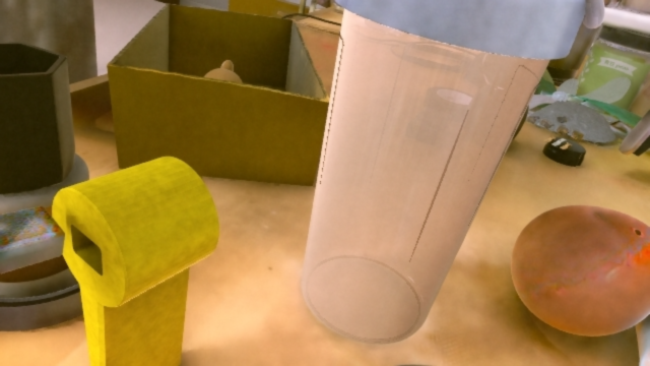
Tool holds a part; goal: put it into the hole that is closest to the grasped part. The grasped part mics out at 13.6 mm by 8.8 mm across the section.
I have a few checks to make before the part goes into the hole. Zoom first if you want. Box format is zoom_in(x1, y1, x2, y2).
zoom_in(0, 120, 170, 290)
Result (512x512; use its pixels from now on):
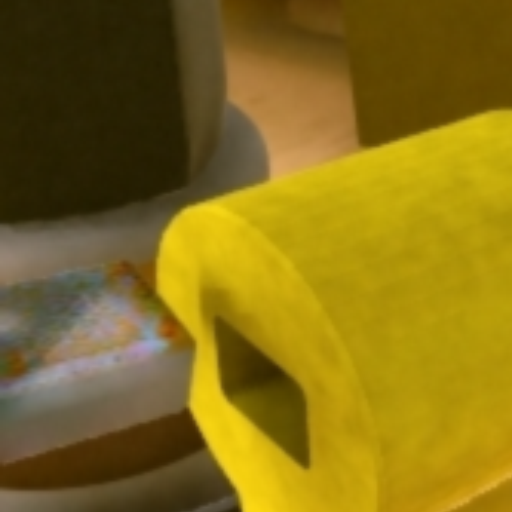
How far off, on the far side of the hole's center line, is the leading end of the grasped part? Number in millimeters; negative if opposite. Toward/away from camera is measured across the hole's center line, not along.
0.4
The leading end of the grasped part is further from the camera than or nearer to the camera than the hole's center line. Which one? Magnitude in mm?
further, 0.4 mm
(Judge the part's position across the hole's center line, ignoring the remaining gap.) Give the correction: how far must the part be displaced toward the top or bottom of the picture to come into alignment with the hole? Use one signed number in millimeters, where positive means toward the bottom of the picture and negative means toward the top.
+8.6 mm
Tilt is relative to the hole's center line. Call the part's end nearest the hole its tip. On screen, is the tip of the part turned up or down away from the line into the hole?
down
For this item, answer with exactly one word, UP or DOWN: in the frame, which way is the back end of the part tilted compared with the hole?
UP
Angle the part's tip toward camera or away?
toward
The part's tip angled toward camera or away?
away
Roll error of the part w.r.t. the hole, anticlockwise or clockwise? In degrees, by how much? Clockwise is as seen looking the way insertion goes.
clockwise, 7.5°
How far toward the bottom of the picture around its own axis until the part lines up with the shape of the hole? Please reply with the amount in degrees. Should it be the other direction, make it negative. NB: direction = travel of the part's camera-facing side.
-7.5
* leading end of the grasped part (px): (163, 332)
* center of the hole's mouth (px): (261, 392)
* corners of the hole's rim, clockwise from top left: (212, 309), (305, 388), (311, 475), (220, 395)
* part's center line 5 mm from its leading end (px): (103, 347)
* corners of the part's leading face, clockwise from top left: (132, 252), (203, 340), (194, 413), (125, 324)
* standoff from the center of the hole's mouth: 5.4 mm
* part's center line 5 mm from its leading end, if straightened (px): (105, 353)
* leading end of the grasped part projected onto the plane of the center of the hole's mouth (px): (221, 310)
